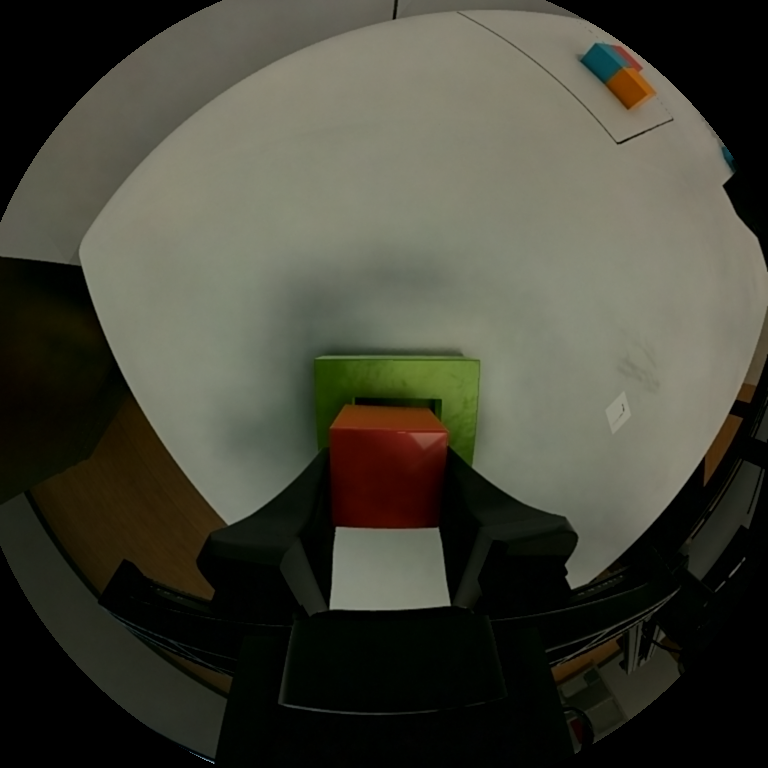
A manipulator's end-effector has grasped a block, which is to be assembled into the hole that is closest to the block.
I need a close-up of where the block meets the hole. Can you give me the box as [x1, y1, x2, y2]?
[310, 370, 510, 570]
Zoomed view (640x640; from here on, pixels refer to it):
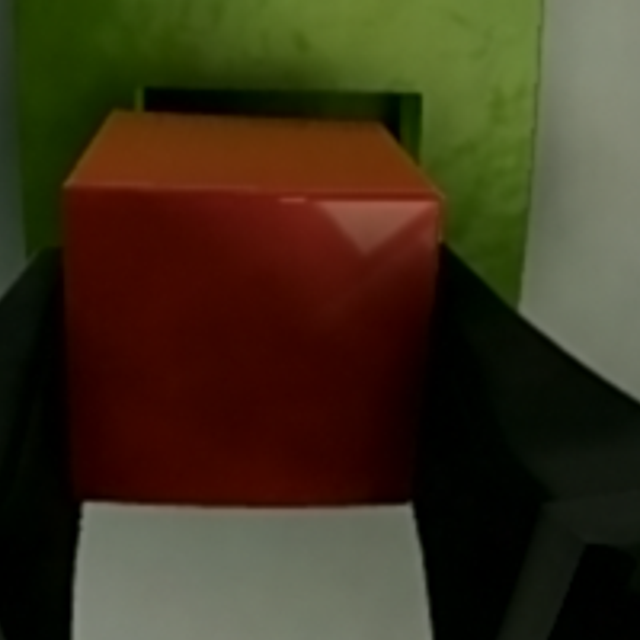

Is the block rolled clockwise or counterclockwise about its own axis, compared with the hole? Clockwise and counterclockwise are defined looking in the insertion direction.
Clockwise

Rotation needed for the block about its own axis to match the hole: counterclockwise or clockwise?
Counterclockwise

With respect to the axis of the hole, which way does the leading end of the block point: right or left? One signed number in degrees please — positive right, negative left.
0

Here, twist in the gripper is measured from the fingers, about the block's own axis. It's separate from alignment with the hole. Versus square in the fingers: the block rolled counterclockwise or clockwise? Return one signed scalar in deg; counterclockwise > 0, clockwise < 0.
-3

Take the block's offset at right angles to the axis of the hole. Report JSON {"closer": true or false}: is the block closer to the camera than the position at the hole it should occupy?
{"closer": true}
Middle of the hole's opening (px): (277, 226)
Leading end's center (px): (242, 245)
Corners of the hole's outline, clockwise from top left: (133, 88), (423, 87), (407, 346), (141, 351)
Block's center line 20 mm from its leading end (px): (245, 295)
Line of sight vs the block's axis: 19 degrees
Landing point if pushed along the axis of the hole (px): (241, 225)
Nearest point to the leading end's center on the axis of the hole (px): (281, 246)
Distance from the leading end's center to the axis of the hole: 6 mm
